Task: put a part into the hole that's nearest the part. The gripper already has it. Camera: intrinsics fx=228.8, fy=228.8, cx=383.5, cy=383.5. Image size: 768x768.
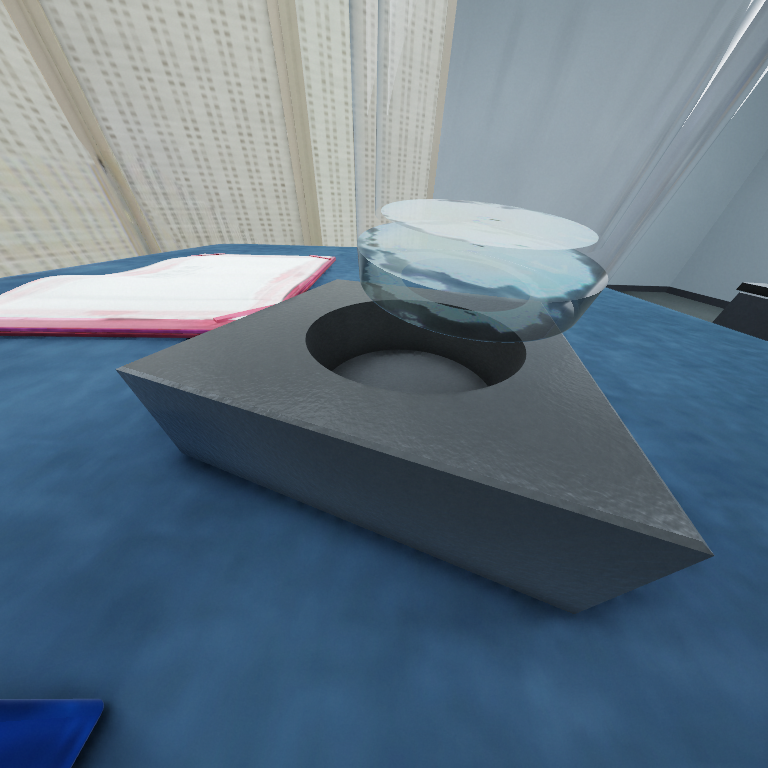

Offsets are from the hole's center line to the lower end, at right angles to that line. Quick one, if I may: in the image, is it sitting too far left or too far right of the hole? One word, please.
right
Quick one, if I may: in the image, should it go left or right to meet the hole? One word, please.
left
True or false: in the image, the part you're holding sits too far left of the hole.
False
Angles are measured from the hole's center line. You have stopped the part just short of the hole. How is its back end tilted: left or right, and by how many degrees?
Right, 4°
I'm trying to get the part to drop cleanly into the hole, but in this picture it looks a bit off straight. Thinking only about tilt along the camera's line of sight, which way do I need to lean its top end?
Away from the camera
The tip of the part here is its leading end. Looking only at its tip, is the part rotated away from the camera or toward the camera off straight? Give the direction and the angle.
Away from the camera, 10°
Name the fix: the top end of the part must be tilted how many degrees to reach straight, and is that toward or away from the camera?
10 degrees away from the camera
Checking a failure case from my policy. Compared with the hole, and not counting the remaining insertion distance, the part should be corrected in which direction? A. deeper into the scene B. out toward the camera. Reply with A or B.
B
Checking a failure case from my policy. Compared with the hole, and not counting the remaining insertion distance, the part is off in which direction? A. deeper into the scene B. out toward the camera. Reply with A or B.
A
